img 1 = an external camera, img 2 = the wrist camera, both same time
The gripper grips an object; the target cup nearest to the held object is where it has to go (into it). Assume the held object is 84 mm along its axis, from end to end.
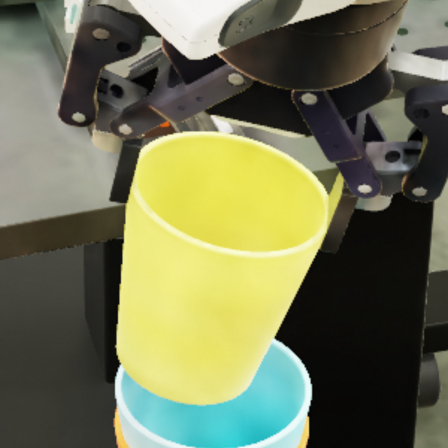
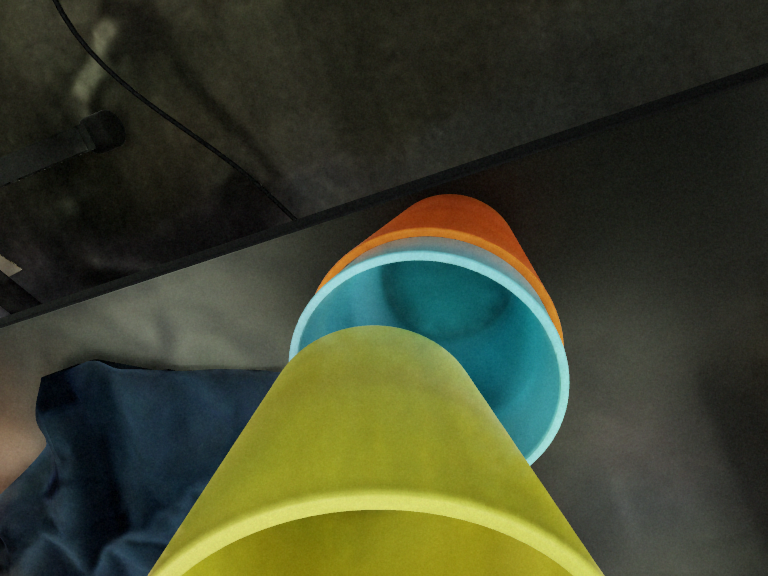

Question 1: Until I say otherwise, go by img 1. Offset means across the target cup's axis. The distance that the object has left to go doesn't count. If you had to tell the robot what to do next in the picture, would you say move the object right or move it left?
I'd say move it right.
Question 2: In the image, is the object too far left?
Yes
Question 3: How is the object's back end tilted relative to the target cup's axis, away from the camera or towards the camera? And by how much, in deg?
away, 3°
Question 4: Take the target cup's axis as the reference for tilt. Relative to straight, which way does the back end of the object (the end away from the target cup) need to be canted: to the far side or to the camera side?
Camera side
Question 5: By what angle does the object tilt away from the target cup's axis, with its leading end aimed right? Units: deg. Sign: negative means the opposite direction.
-11
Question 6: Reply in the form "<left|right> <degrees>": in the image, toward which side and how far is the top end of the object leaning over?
right 11
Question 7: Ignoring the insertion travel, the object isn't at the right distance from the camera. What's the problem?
It's too close to the camera.
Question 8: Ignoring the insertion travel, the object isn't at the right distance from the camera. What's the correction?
Move it farther from the camera.
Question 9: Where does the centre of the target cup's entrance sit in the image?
[213, 386]
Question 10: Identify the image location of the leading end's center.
[184, 361]
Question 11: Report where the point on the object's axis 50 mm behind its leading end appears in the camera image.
[211, 261]
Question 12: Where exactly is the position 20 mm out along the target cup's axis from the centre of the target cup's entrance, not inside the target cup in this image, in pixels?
[214, 348]
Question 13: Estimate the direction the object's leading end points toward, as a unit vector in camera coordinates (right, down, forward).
[-0.21, 0.79, 0.57]
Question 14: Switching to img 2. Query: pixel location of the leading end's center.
[373, 420]
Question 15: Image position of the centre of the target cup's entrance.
[423, 384]
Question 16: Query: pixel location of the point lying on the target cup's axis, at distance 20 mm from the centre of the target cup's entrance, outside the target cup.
[414, 425]
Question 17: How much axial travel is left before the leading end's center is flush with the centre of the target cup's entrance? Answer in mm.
14.6 mm
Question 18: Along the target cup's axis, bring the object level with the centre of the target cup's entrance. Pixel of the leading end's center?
[383, 391]
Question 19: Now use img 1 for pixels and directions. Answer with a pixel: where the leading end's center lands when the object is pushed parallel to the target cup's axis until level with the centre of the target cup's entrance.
[183, 388]
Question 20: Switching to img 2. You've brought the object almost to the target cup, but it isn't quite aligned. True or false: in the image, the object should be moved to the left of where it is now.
False
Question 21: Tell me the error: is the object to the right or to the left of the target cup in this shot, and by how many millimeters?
To the left, 10.5 millimeters
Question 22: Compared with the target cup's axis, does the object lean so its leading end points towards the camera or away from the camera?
away
